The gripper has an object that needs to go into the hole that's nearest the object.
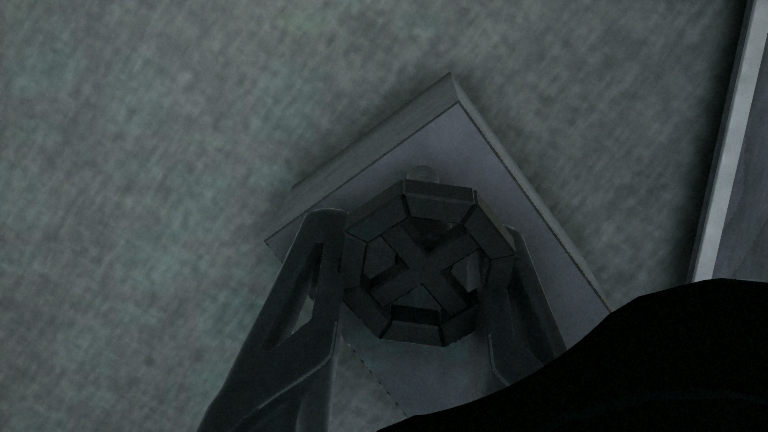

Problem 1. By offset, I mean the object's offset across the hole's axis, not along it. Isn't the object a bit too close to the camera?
Yes
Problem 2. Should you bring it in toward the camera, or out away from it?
Out away from it
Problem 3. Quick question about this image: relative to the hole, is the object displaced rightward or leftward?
It's displaced rightward.
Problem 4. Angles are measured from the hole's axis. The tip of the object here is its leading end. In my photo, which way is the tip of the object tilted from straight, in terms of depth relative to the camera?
Toward the camera
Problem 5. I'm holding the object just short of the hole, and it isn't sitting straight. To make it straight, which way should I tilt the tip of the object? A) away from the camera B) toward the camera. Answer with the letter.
A
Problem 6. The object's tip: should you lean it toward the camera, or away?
away
